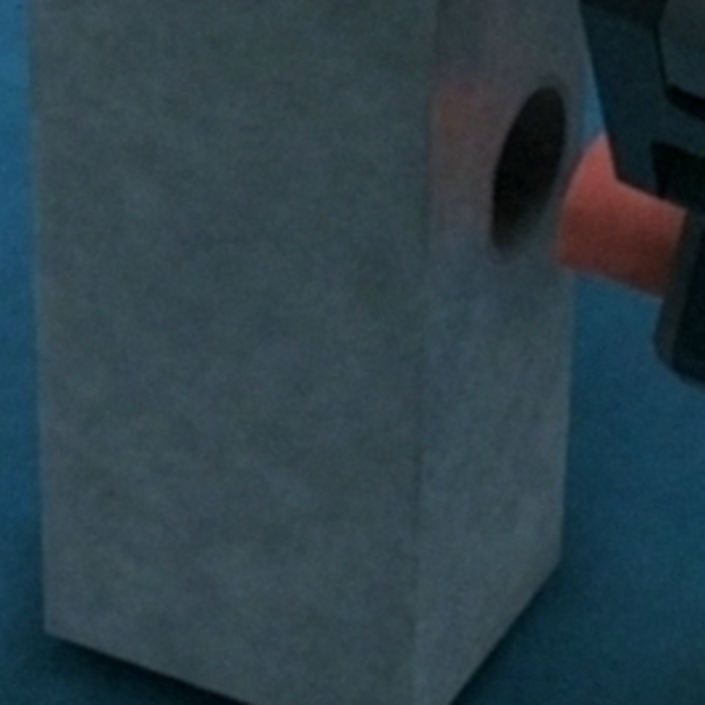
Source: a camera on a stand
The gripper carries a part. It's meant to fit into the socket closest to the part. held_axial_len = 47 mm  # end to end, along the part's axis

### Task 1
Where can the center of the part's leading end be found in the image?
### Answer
x=588, y=199

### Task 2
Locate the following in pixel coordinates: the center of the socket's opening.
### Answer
x=528, y=167

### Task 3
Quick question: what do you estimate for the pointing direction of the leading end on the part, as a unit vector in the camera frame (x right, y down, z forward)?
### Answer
[-0.84, -0.33, 0.43]

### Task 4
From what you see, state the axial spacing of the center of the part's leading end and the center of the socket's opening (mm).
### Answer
7

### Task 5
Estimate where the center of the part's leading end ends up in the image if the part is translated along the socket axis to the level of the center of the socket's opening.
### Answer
x=528, y=182

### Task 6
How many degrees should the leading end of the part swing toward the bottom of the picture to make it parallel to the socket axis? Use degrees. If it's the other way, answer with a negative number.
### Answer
3

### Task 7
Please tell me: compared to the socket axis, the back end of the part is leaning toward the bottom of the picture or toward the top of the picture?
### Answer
down

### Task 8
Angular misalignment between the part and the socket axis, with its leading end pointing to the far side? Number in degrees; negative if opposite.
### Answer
-1
